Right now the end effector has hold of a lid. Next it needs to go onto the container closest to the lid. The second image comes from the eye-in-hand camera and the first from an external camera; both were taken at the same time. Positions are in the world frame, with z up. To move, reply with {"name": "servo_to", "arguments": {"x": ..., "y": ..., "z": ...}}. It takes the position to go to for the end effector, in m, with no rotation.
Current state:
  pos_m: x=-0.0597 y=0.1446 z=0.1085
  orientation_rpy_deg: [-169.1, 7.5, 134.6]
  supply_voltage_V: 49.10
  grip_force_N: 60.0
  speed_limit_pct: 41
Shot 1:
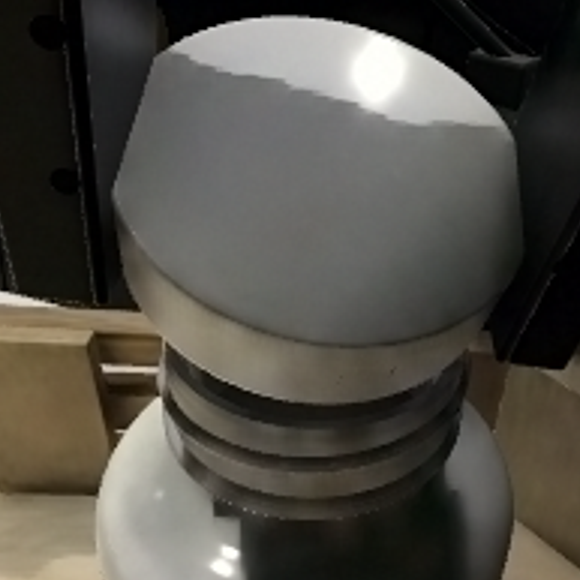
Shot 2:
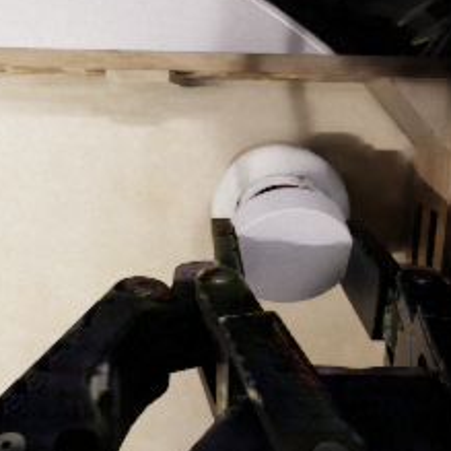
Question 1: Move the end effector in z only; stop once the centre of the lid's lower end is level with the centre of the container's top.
{"name": "servo_to", "arguments": {"x": -0.0597, "y": 0.1446, "z": 0.0959}}
